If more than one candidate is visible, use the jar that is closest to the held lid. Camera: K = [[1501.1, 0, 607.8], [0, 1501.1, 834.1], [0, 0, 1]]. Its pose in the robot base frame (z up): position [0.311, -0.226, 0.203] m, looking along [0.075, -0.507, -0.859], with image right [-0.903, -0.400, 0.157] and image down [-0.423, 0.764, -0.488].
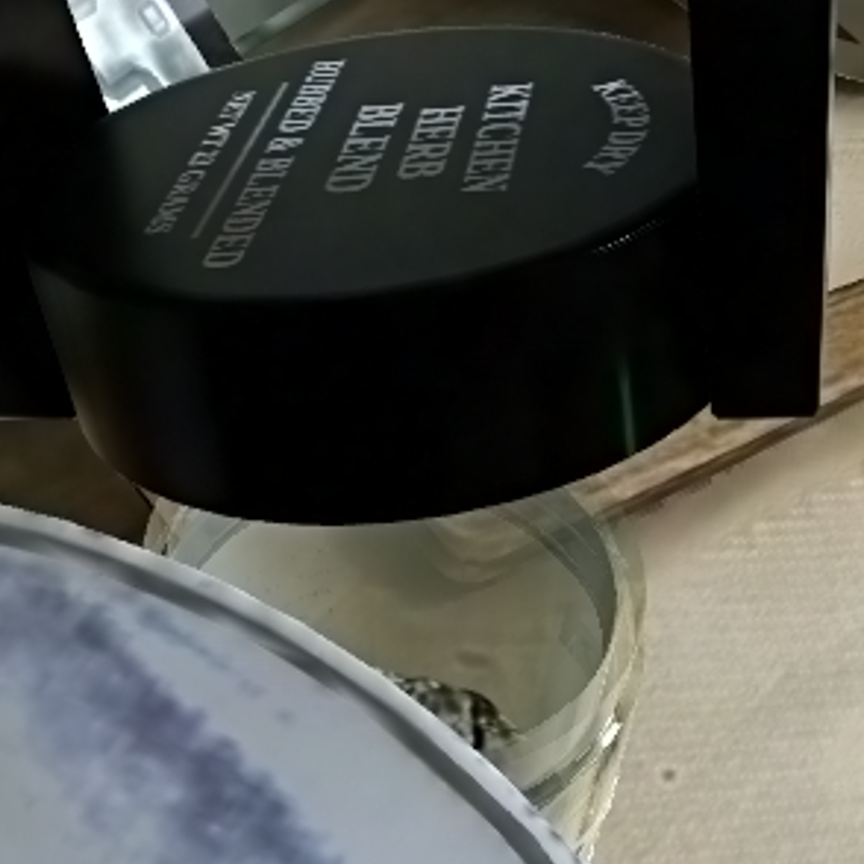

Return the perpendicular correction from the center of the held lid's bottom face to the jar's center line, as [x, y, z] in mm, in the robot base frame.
[0.3, -0.1, 0.0]
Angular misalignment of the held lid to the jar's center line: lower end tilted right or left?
Right
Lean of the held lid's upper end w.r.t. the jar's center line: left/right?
Left
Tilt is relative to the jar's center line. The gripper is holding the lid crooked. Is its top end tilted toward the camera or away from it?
away
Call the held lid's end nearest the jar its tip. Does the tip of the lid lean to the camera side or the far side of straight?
It leans to the camera side, by 17°.
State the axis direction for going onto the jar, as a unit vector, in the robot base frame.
[0.00, 0.00, -1.00]
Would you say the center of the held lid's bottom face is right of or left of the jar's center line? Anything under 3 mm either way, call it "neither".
neither
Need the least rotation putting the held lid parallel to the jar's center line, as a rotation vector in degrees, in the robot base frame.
[-9, -19, 0]
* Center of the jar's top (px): (400, 565)
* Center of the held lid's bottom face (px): (416, 341)
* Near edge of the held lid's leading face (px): (378, 527)
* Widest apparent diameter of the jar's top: 502 px
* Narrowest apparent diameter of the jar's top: 390 px
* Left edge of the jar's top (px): (141, 543)
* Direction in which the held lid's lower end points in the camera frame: [0.09, 0.71, 0.70]
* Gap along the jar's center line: 26 mm
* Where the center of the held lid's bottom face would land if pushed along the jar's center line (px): (402, 567)
